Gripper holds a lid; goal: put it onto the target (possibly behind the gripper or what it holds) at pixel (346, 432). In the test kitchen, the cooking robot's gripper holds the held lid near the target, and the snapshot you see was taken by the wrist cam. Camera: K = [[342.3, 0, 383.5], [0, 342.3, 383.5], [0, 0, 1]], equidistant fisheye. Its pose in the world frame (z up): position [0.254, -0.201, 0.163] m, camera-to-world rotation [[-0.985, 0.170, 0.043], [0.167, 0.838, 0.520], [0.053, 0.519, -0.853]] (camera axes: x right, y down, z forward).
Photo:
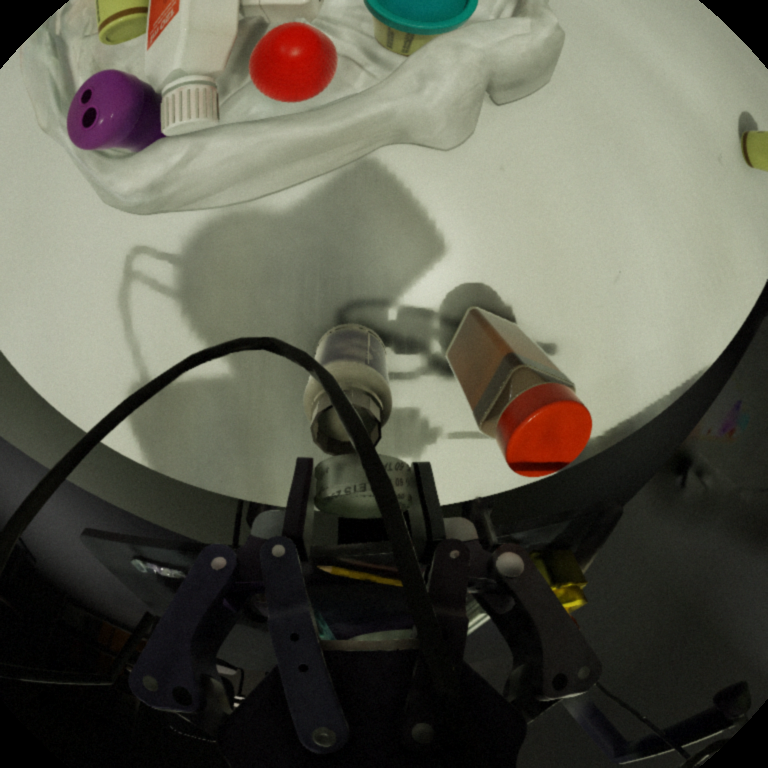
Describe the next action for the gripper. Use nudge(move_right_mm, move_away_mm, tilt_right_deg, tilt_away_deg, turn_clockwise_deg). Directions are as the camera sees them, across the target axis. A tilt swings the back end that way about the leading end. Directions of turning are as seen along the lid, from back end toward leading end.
nudge(-7.8, -0.3, -1, -23, 0)

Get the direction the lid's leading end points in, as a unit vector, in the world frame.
[-0.08, -0.38, -0.92]

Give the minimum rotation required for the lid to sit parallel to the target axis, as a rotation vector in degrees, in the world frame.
[22, -5, 0]

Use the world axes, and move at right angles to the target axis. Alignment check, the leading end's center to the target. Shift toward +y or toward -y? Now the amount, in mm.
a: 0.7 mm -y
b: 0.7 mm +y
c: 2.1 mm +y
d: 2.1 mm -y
d
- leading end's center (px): (362, 472)
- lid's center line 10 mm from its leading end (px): (363, 495)
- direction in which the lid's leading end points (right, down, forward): [-0.03, -0.81, 0.59]
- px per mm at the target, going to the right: 2.1
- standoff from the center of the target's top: 25.3 mm
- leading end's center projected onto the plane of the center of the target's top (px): (362, 433)
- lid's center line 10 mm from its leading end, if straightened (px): (363, 491)
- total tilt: 23°
